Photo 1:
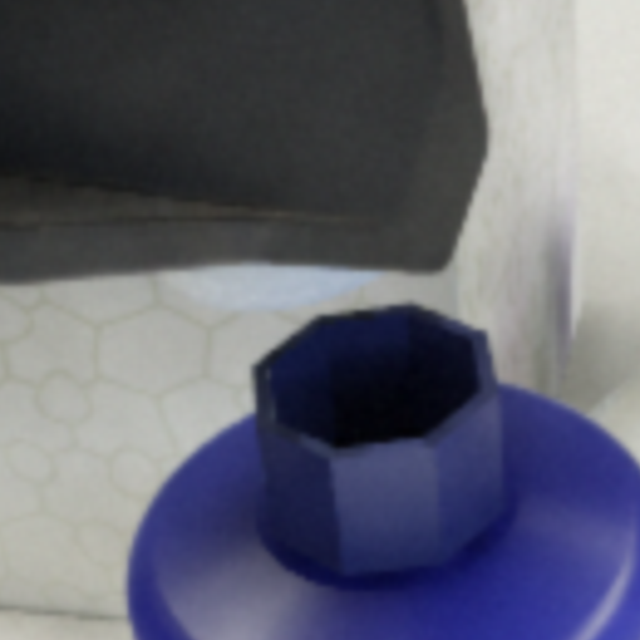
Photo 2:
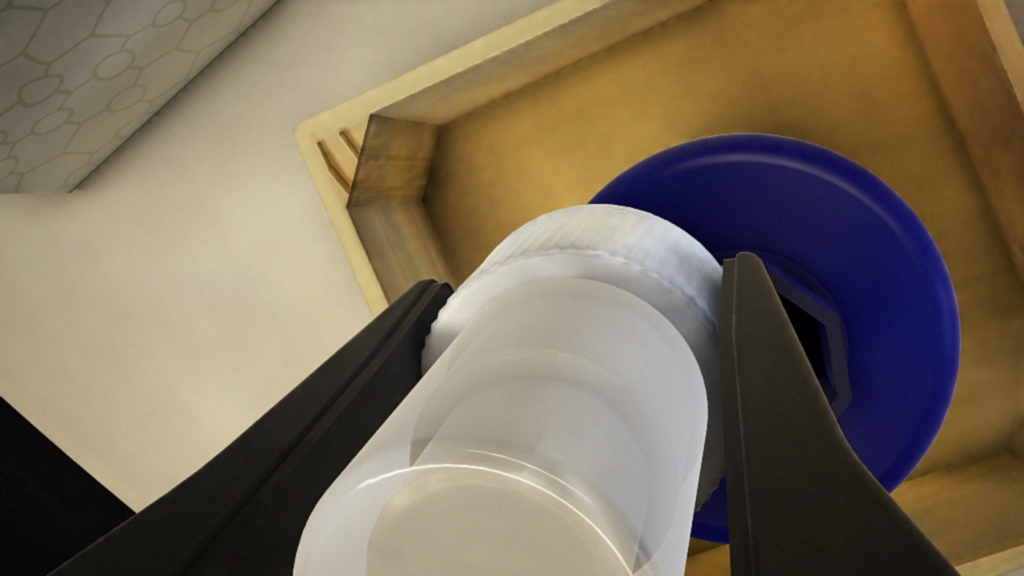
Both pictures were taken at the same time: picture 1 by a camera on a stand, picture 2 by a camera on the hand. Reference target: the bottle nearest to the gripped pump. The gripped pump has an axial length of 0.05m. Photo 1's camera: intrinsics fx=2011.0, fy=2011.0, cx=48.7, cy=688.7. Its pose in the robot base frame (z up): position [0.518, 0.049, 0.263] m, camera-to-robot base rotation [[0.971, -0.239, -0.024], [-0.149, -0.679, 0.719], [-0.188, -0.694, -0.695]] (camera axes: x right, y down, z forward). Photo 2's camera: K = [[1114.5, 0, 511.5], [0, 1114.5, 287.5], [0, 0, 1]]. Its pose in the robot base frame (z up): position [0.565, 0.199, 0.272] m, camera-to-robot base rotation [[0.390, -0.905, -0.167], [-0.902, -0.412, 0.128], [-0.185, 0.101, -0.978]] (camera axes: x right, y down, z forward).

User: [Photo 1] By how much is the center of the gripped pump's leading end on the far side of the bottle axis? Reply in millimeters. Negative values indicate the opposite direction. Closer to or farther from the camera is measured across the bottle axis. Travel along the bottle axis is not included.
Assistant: +13.7

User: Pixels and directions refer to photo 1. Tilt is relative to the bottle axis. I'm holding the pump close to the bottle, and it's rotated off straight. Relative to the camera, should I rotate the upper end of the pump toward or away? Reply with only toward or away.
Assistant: away

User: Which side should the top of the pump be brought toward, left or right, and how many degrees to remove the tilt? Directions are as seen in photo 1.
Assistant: Right, 9°

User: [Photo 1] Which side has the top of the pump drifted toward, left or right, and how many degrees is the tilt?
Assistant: Left, 9°

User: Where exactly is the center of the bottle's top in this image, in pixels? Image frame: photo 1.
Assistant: (371, 378)

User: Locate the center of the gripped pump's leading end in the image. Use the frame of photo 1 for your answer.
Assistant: (303, 206)

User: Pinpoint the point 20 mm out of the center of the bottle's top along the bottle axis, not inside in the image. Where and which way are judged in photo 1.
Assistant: (352, 176)

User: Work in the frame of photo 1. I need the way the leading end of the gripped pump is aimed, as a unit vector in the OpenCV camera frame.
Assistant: [0.34, 0.62, 0.70]

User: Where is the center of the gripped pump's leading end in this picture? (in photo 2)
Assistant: (601, 344)

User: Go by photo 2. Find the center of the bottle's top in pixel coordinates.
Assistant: (743, 374)

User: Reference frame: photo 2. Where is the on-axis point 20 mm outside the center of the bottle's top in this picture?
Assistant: (747, 415)

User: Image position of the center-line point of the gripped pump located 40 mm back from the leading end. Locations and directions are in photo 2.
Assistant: (511, 539)

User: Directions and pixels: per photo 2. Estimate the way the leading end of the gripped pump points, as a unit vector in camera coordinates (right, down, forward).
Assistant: [0.22, -0.26, 0.94]

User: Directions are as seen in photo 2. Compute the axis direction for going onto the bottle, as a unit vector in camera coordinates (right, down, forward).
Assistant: [0.18, -0.10, 0.98]

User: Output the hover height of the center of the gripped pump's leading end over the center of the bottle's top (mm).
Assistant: 9.3 mm

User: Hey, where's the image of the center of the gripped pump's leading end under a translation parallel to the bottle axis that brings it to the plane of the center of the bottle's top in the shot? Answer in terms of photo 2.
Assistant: (610, 331)

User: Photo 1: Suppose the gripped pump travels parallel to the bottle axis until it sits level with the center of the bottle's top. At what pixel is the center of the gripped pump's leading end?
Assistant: (313, 294)
